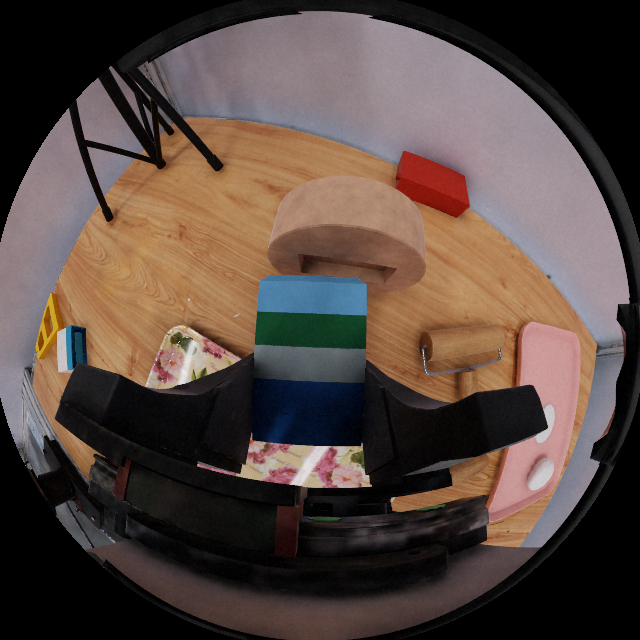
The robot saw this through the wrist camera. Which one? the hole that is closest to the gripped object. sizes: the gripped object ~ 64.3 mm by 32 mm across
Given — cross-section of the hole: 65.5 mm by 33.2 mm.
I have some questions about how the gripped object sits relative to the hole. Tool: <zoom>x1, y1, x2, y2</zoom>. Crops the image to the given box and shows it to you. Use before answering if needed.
<zoom>180, 130, 510, 460</zoom>
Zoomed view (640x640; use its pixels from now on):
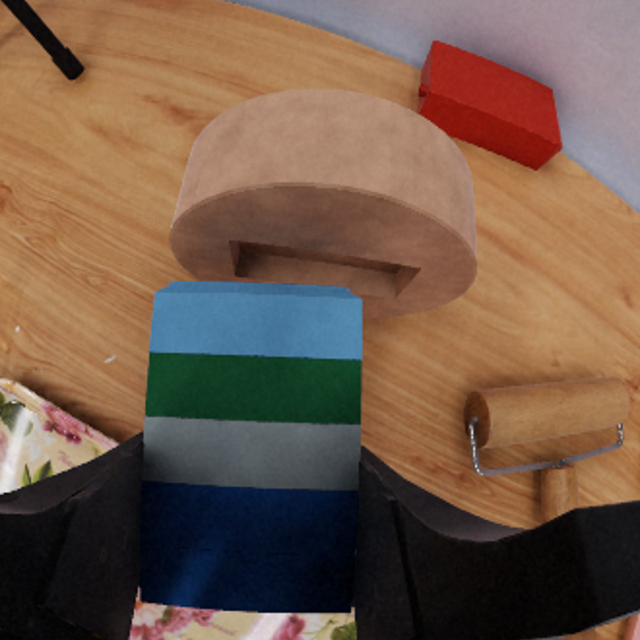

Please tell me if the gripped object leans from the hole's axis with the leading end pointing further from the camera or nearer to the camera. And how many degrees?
0°

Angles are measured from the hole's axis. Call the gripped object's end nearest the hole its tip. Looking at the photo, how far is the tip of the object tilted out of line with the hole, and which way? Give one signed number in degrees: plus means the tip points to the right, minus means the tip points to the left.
-5°

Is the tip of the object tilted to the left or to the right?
The tip is tilted to the left.

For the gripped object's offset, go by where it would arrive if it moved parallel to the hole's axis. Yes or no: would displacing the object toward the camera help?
No

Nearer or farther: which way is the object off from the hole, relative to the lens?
Nearer
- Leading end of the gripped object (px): (259, 296)
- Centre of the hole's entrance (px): (321, 271)
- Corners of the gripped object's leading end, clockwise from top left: (164, 279), (353, 286), (340, 311), (181, 305)
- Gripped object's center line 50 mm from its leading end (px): (252, 444)
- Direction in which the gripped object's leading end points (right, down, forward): [0.04, -0.99, 0.17]
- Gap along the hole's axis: 14.7 mm
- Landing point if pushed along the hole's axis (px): (265, 257)
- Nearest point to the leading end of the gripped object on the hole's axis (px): (317, 309)
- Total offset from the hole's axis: 21.4 mm
